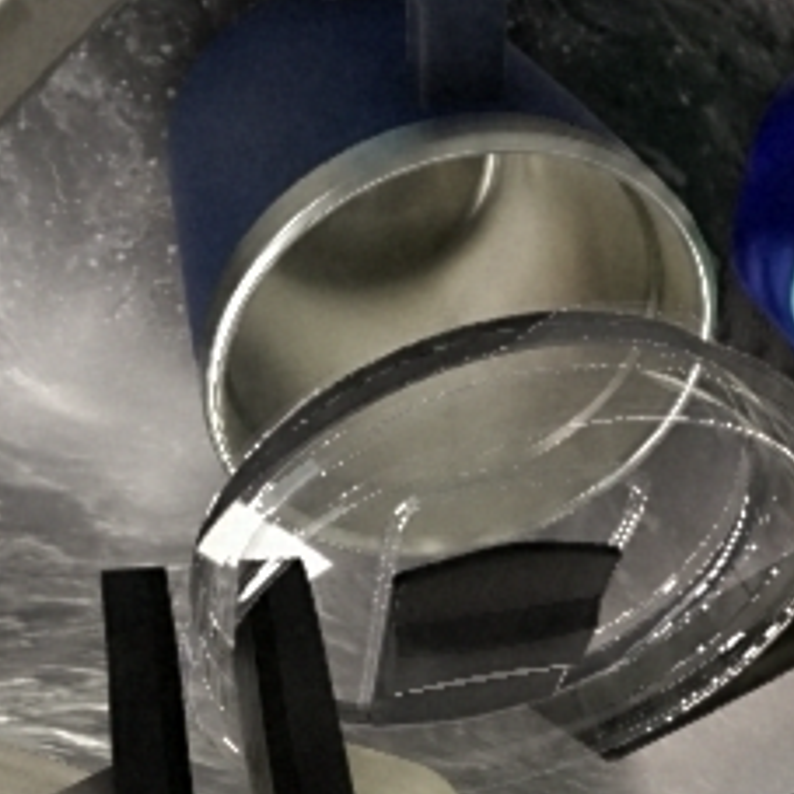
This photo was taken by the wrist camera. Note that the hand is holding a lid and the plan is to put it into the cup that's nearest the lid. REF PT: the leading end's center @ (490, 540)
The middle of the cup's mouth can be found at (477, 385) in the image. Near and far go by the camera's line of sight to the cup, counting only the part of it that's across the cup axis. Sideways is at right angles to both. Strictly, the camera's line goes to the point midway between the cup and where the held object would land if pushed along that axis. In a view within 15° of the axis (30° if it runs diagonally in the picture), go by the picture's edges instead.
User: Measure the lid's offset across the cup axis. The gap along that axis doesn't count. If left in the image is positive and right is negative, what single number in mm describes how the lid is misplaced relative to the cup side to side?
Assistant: +7.6 mm
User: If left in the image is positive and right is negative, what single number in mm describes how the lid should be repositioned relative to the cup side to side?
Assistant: -7.6 mm
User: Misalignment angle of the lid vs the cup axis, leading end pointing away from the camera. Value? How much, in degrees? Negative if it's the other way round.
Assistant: -1.3
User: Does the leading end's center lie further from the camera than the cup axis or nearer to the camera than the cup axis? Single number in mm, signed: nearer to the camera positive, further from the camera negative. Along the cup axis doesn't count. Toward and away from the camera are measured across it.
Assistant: 5.2
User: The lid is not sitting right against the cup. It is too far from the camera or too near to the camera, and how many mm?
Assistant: Too near to the camera, by 5.2 mm.
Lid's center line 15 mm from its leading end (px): (524, 631)
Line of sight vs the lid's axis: 55.1 deg
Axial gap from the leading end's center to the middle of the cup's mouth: 33.7 mm
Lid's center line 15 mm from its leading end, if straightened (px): (524, 630)
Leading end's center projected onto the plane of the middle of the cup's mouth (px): (425, 382)
